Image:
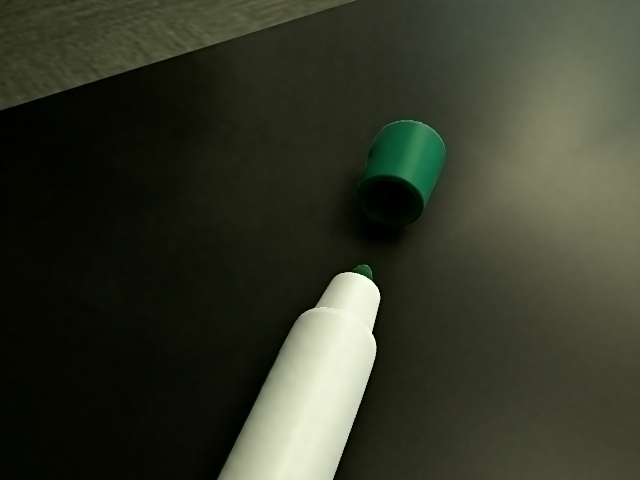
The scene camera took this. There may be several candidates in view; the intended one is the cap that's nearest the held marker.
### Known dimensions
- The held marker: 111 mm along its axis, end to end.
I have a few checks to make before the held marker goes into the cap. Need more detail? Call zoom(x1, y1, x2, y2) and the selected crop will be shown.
zoom(170, 70, 510, 410)
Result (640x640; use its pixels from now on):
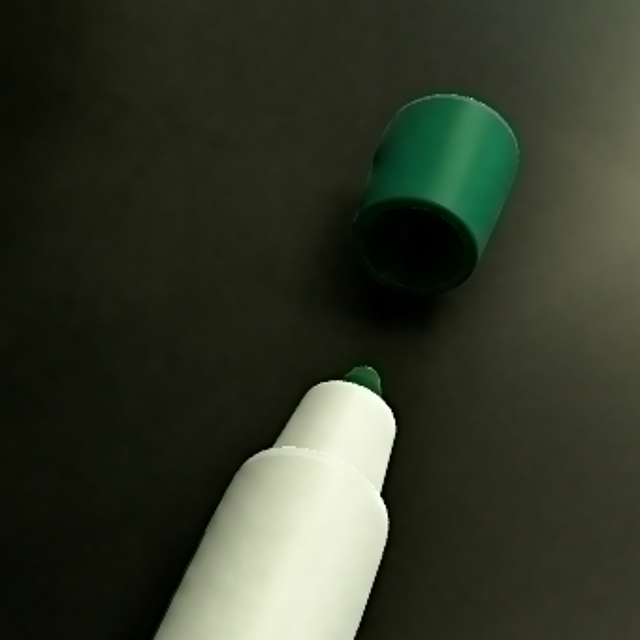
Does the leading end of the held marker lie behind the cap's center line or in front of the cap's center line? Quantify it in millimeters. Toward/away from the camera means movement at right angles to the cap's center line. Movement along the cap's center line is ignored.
behind, 1.4 mm
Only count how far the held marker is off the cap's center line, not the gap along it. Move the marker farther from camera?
No
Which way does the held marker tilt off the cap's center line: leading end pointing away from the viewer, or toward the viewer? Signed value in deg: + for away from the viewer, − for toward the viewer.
+2
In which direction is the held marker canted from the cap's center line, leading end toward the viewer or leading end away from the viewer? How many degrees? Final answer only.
away, 2 deg
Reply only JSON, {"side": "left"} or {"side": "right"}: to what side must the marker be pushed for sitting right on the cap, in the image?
{"side": "left"}
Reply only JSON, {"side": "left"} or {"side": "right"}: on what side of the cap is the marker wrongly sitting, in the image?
{"side": "right"}
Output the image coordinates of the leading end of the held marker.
(366, 375)
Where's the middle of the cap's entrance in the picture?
(412, 249)
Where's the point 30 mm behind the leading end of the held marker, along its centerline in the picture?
(284, 568)
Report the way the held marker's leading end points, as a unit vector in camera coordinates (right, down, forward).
[0.32, -0.62, 0.72]
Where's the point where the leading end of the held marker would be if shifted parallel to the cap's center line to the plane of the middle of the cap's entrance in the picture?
(414, 258)
